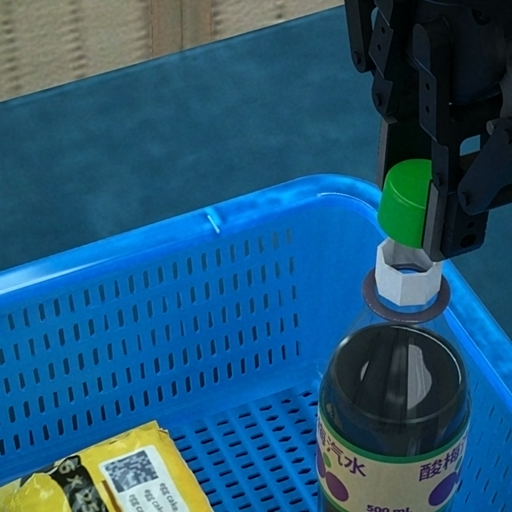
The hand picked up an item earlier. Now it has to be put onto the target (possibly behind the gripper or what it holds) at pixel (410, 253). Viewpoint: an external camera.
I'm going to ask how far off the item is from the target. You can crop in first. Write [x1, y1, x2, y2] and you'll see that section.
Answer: [340, 160, 490, 310]
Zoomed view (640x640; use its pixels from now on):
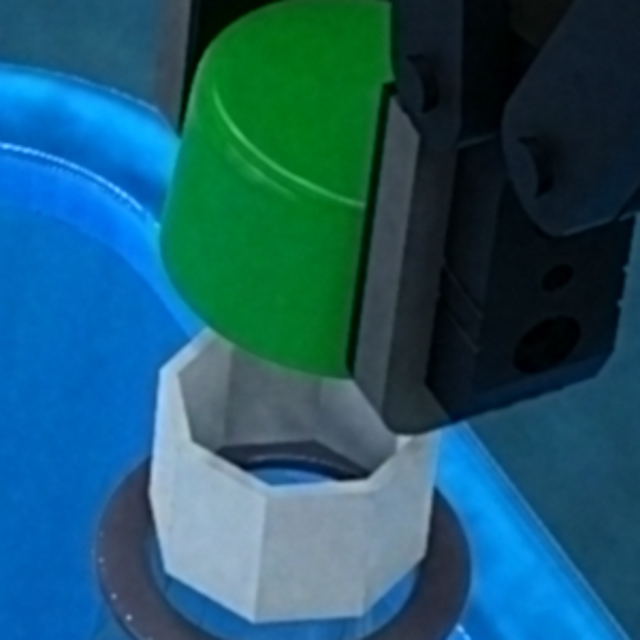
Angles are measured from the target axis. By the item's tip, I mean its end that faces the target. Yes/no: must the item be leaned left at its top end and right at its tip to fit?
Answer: yes
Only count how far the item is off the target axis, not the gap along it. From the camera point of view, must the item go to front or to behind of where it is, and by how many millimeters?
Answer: To front, 5 mm
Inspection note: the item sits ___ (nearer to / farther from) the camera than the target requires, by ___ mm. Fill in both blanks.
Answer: Farther from, 5 mm
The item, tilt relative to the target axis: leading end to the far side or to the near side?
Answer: Near side
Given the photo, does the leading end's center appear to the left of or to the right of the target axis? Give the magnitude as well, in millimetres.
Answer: 1 mm right
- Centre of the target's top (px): [299, 400]
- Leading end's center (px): [329, 263]
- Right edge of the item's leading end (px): [500, 296]
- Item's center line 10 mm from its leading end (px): [351, 177]
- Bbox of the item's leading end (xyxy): [159, 150, 499, 380]
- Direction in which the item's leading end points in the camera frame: [-0.14, 0.74, 0.66]
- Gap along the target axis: 12 mm
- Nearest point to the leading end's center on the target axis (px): [308, 303]
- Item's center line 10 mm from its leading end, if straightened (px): [338, 181]
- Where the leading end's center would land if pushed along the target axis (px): [319, 360]
